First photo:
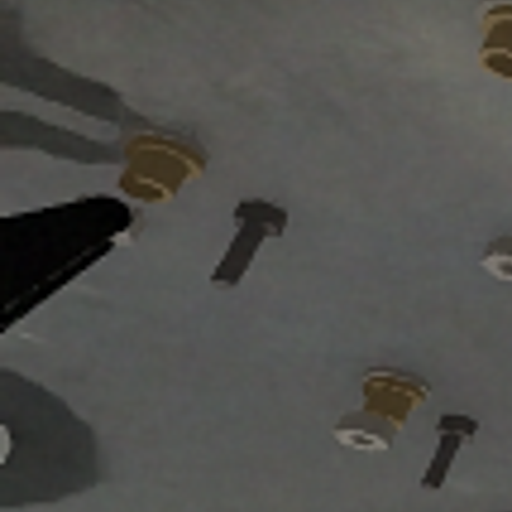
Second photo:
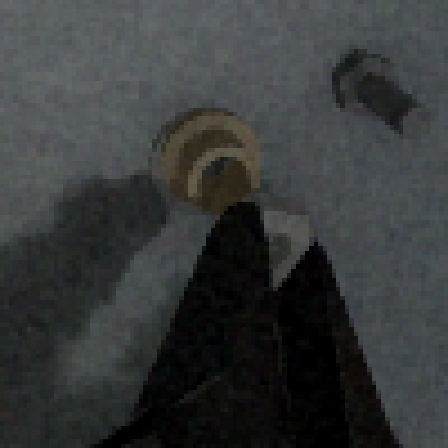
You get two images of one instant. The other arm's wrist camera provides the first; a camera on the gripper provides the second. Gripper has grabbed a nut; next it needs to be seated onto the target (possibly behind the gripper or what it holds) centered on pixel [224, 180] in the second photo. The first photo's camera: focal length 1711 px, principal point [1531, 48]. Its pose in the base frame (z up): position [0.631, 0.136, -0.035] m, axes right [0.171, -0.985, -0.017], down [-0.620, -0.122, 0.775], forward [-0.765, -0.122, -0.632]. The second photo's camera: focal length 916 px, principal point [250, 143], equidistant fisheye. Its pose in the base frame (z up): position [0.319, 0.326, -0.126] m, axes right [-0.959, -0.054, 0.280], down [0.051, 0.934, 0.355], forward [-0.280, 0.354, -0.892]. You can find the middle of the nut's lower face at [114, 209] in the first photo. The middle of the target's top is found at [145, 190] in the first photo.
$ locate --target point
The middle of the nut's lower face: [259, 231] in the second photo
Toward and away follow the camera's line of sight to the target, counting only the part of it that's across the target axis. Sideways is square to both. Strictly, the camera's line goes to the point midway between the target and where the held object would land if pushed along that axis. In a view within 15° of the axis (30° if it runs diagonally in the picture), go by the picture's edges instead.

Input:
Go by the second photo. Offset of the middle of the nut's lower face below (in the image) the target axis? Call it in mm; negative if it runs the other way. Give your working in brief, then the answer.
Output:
Leading end at [259, 231], target at [224, 180]
Gap along the axis ≈ 2.8 mm
Pushed straight on, it lands at [253, 222]
Its miss has a component of 45.0 px down in the image
Scale that way ≈ 6.75 px/mm
Offset = 45.0 / 6.75 = 6.7 mm
Answer: +6.7
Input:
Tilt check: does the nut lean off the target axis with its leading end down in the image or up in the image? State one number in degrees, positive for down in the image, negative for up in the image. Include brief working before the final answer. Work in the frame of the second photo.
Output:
Leading end at [259, 231]
10 mm back along its center line: [284, 270]
If it were straight, that would be at [282, 266]
The difference has a component of 4.7 px down in the image
At about 6.99 px/mm, that's 4.7 / 6.99 = 0.7 mm
Its back end leans asin(0.7 / 10) = 4° that way, so its leading end points up in the image
Answer: -4
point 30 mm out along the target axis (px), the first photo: [64, 316]
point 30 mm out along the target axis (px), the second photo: [298, 294]
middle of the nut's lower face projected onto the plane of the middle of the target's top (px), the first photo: [121, 198]
